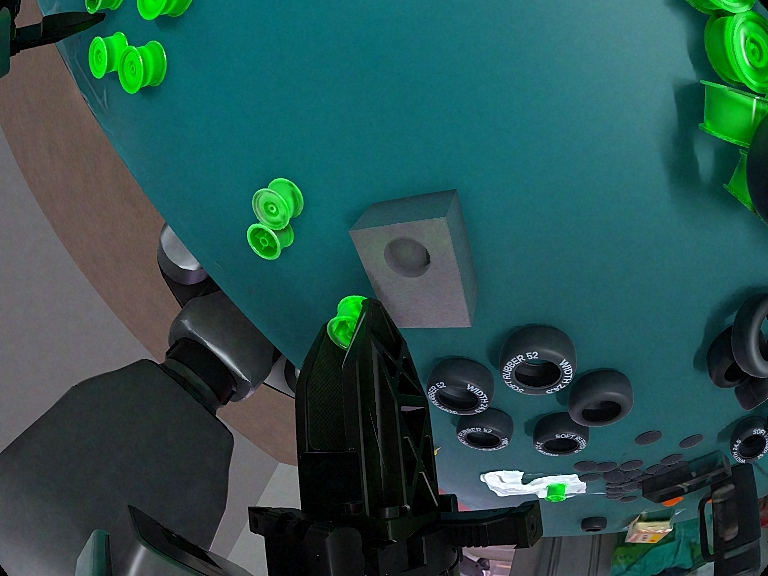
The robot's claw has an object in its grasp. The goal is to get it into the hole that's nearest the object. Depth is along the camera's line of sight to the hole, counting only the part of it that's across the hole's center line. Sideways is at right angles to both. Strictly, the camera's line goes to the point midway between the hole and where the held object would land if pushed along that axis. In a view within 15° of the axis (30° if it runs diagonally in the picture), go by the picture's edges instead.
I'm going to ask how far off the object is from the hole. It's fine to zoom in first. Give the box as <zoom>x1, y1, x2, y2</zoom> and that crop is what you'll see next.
<zoom>310, 180, 480, 350</zoom>
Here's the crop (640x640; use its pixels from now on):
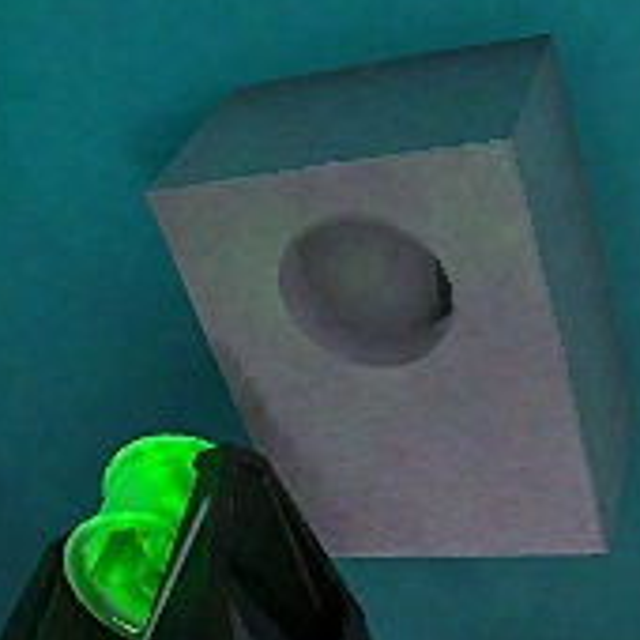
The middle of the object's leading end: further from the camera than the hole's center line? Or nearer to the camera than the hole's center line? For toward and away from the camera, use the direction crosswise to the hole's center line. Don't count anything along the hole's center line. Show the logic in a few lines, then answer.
Leading end at [193, 506], hole at [364, 294]
Gap along the axis ≈ 30.9 mm
Pushed straight in, it lands at [287, 339]
Its miss has a component of 76.3 px further from the camera
Scale that way ≈ 6.3 px/mm
Offset = 76.3 / 6.3 = 12.1 mm
So: further
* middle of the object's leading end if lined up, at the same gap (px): [278, 464]
